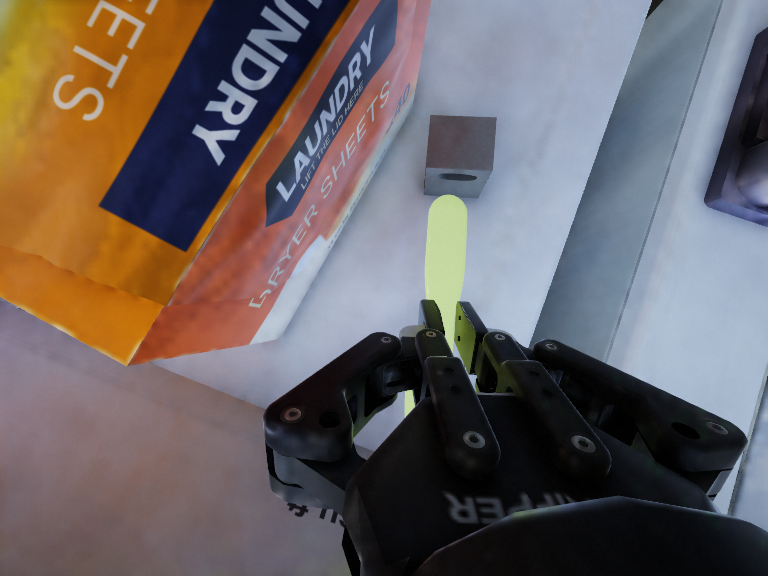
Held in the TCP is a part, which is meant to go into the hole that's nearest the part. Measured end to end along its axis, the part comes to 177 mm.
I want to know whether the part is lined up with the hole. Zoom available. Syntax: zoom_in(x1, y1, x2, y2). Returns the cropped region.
zoom_in(360, 120, 540, 300)
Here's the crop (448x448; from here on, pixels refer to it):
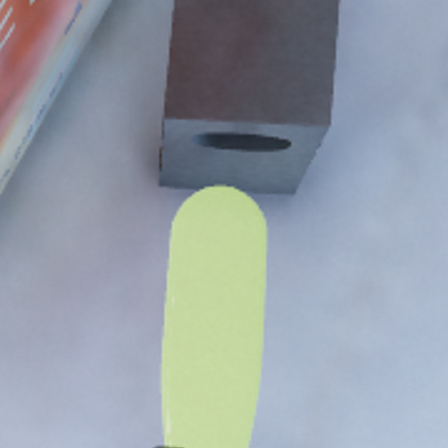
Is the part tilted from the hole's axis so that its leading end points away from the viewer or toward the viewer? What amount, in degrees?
0 degrees
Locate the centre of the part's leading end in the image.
x=222, y=186
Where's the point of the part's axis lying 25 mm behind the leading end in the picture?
x=214, y=292
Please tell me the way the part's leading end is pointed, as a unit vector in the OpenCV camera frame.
[0.10, -0.99, 0.10]
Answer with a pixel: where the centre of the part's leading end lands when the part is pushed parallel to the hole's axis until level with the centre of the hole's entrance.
x=226, y=138
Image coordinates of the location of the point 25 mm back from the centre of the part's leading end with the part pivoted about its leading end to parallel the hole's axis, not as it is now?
x=213, y=292
